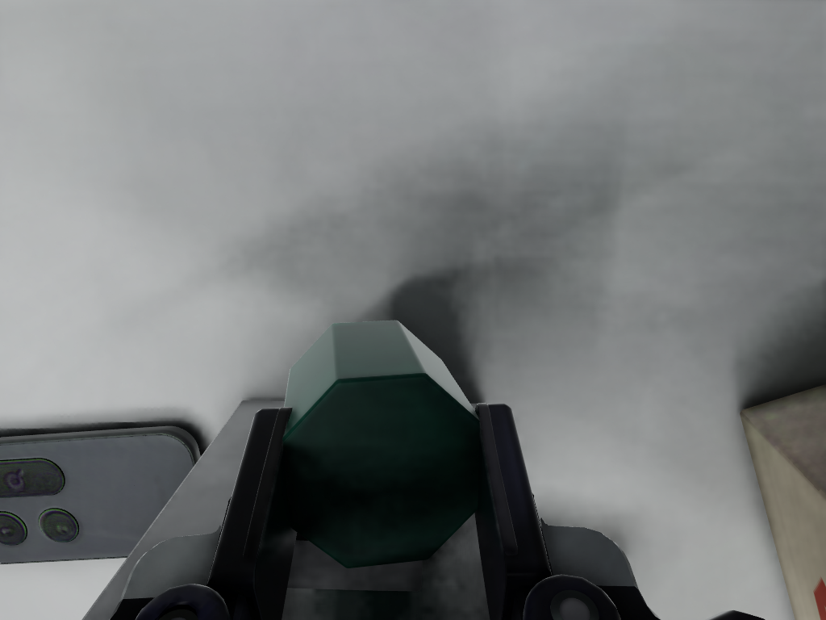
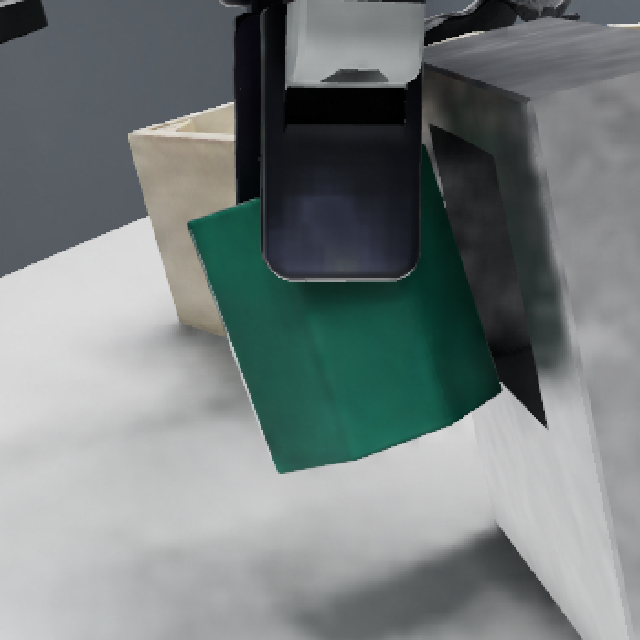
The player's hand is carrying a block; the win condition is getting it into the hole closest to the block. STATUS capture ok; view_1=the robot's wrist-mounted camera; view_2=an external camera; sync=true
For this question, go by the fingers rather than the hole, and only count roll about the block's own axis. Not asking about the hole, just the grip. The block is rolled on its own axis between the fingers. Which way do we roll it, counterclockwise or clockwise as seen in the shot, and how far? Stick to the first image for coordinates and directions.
Clockwise, 6°
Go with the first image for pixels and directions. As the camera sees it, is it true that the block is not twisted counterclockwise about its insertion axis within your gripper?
No
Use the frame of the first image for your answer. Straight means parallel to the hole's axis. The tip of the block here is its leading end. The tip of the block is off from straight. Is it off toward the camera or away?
toward
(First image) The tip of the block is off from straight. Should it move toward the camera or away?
away
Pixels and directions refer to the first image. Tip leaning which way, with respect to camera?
Toward the camera.
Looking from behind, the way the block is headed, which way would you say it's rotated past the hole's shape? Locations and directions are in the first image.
Counterclockwise.
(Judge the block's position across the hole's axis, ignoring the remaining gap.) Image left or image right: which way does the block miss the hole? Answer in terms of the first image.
Image right
